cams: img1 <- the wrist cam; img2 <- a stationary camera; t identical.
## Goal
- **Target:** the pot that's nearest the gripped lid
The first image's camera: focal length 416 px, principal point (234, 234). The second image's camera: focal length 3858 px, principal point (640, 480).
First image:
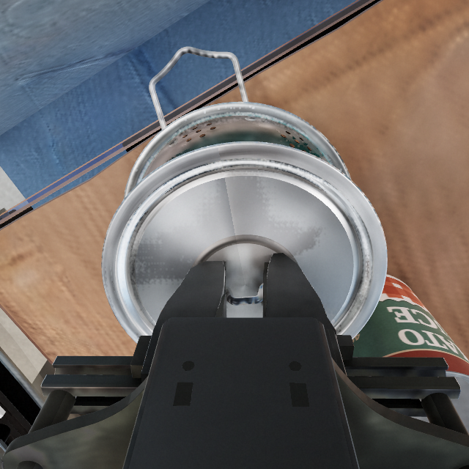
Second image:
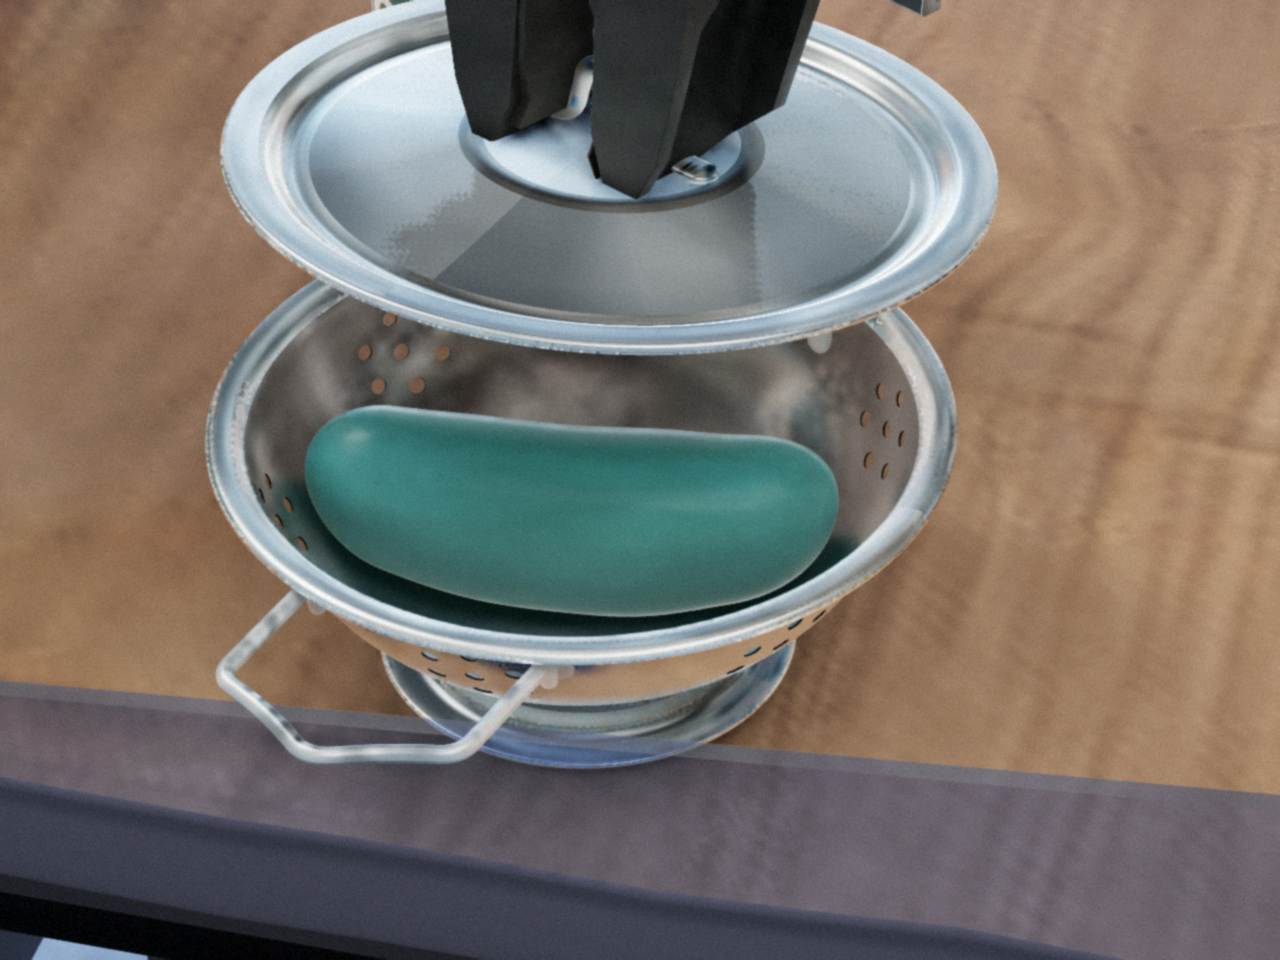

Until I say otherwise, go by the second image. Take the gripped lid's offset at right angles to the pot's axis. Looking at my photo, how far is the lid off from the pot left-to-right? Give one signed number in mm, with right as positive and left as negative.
+4.6 mm

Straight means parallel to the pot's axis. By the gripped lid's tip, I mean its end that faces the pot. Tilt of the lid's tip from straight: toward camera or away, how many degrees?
Toward, 5°

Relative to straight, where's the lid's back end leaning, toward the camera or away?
It's leaning away from the camera.

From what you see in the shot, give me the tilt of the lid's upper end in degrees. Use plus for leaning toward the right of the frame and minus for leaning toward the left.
4°

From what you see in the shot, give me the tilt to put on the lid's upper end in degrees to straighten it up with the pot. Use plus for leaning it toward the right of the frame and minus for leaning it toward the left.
-4°

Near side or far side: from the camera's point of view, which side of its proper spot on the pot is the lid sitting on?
Far side

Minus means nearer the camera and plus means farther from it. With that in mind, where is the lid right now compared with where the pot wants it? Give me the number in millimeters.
+6.5 mm
